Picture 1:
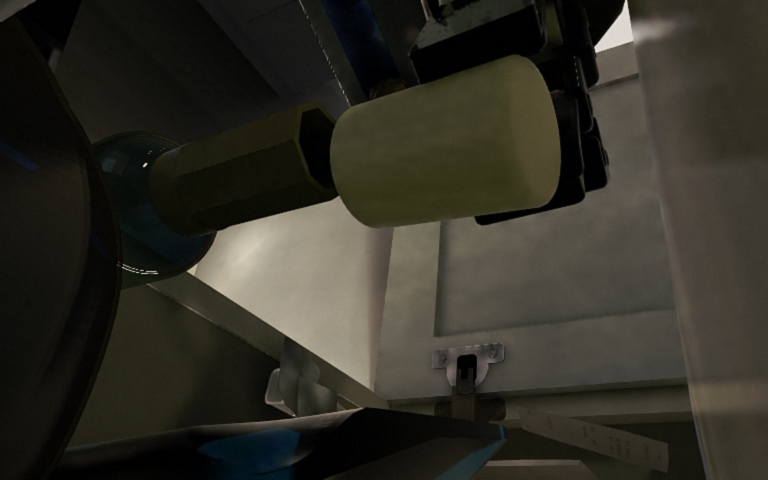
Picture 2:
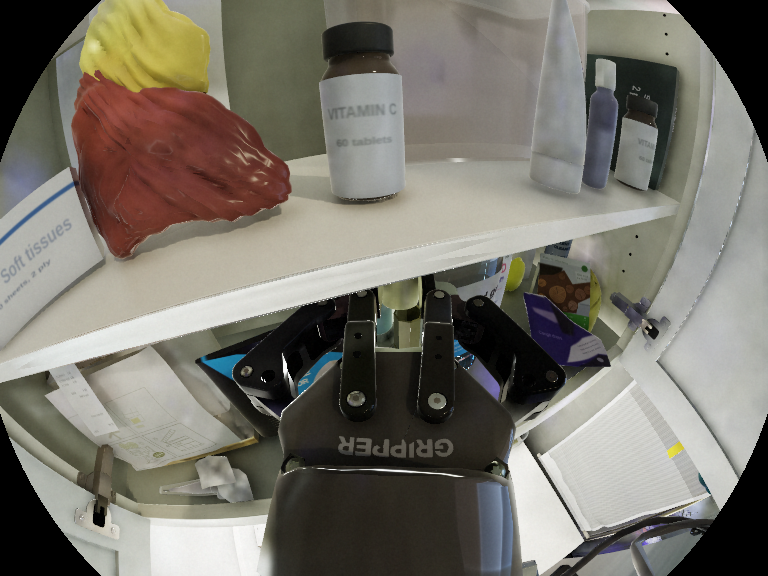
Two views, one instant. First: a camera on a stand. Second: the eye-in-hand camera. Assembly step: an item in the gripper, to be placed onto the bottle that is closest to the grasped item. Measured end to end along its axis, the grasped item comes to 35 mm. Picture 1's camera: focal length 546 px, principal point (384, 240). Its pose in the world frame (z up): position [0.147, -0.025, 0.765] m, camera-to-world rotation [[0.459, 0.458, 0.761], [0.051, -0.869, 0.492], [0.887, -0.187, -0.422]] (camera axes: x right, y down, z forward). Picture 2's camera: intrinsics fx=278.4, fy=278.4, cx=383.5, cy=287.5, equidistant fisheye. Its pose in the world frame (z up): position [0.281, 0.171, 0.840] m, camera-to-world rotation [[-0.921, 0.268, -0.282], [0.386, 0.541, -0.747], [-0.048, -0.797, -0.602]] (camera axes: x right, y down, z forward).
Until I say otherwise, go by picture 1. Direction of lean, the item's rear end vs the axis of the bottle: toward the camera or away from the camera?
Toward
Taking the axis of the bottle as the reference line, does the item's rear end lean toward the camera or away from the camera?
Toward
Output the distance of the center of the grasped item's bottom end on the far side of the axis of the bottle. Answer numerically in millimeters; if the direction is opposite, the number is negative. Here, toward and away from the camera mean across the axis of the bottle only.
0
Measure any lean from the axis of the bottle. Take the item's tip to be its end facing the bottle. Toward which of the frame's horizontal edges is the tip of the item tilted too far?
Toward the top edge
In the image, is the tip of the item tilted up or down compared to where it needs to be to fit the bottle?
up
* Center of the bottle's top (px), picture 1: (324, 149)
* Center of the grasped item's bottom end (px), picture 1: (368, 168)
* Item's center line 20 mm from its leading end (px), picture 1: (458, 149)
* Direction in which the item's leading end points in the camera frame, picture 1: [-0.81, 0.09, 0.58]
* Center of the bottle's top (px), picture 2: (408, 312)
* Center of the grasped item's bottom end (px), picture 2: (400, 301)
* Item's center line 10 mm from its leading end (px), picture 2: (400, 288)
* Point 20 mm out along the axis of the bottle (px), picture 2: (408, 289)
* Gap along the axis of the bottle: 8 mm
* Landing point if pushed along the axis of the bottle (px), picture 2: (400, 310)
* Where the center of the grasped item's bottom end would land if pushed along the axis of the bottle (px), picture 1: (333, 177)
